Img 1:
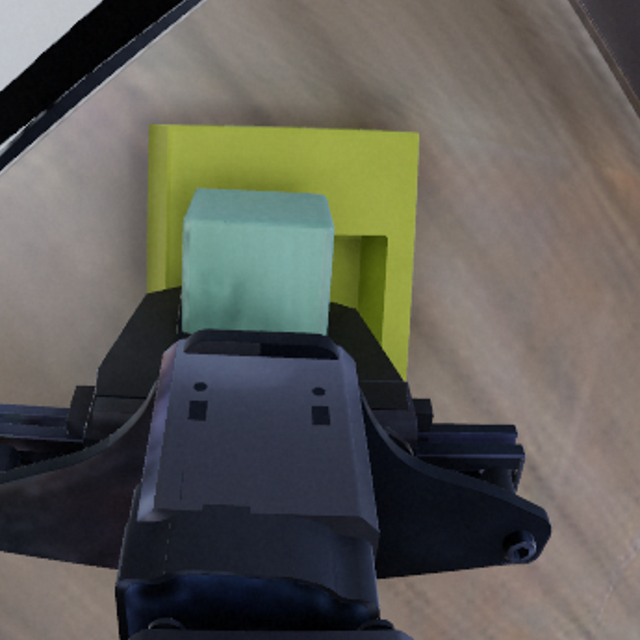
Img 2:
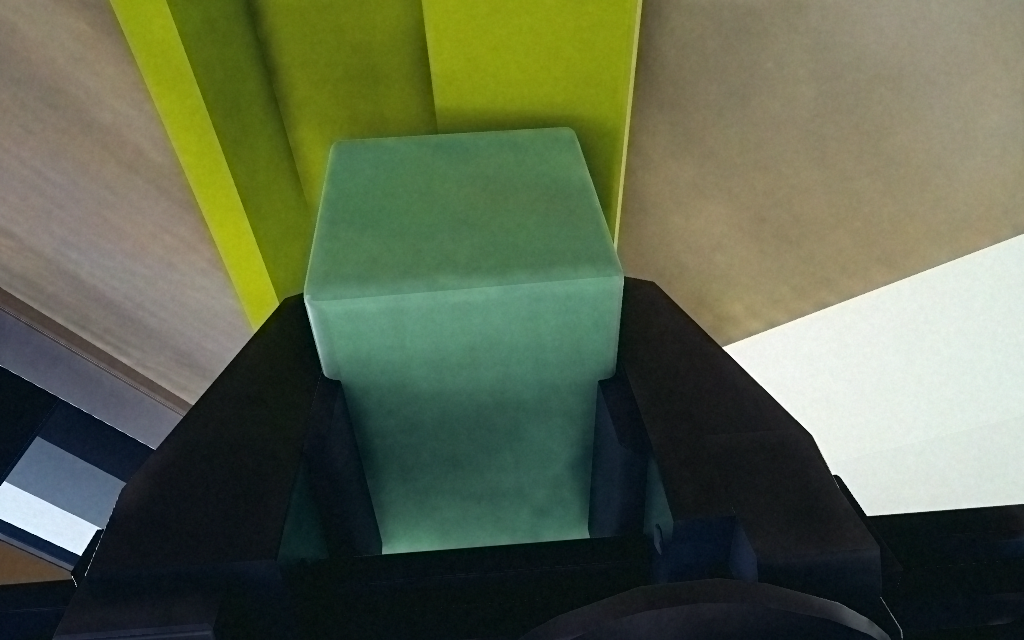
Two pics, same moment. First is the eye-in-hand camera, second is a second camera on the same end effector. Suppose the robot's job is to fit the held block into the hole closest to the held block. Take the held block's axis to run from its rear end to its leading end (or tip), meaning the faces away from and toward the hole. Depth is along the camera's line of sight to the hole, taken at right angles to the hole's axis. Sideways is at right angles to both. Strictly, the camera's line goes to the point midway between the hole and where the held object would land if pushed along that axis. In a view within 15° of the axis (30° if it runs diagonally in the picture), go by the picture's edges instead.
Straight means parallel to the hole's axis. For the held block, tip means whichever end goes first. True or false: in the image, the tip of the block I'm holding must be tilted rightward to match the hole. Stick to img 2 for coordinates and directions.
True
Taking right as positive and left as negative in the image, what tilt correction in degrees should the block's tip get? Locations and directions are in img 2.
11°
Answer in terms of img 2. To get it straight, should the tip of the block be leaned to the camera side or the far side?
Lean it 13° to the camera side.
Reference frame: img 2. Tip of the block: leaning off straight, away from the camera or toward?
Away
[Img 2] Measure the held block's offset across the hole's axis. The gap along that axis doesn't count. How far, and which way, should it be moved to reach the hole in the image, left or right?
24 mm left
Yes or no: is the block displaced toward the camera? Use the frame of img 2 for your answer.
No
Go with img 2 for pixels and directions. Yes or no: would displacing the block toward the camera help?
Yes
